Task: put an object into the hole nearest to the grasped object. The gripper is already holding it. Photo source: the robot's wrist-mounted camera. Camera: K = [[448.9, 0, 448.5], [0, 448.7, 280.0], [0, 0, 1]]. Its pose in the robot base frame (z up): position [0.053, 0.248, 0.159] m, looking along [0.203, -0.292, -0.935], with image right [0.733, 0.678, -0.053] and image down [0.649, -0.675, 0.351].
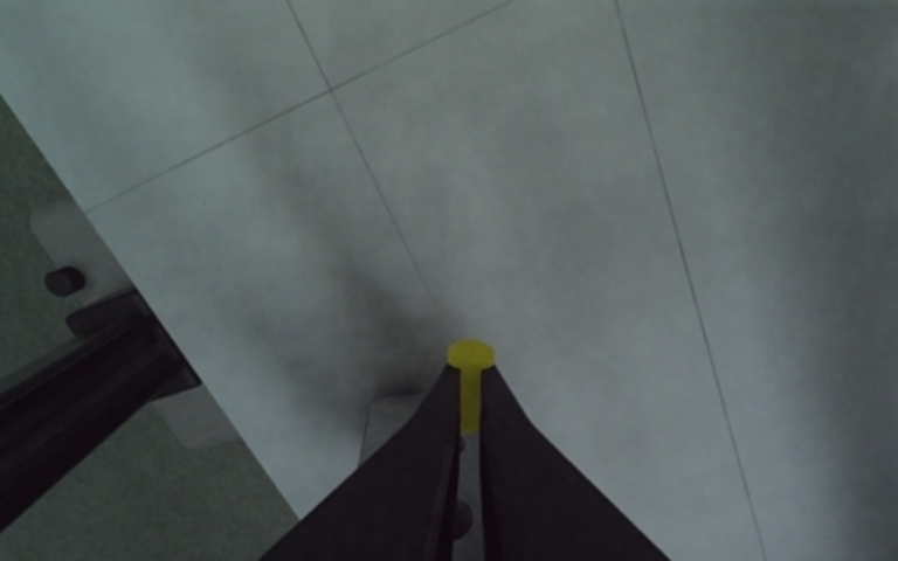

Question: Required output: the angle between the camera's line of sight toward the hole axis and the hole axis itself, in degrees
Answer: 41.9
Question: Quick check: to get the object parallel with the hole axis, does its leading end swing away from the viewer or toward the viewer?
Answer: toward
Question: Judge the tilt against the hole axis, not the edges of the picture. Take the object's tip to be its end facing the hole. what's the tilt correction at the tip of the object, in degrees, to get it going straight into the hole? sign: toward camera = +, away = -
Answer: +2.8°
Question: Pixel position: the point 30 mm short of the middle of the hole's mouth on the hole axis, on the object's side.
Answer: (438,431)
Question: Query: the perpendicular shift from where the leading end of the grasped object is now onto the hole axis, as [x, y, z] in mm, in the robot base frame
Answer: [-4.9, -5.2, 1.7]
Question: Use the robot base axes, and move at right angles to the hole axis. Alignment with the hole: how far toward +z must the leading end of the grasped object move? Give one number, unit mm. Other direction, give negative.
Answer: 2
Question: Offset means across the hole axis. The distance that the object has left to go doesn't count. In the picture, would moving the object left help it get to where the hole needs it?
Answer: Yes
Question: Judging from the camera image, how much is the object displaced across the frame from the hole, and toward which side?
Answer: 7 mm toward the right
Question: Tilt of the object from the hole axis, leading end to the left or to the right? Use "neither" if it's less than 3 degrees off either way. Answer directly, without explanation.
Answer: left
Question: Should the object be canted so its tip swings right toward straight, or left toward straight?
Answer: Right
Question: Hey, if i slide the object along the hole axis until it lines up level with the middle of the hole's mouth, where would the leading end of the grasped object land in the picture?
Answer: (472,512)
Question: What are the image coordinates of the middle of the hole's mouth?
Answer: (447,518)
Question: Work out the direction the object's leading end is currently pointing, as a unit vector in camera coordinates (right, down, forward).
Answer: [-0.04, 0.92, 0.39]
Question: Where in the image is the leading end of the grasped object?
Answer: (466,429)
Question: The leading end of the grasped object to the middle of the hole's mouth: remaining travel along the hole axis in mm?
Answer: 29 mm
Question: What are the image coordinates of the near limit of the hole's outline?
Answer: (449,541)
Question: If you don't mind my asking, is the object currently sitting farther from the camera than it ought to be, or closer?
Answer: farther
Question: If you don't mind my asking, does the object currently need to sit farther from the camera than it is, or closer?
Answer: closer
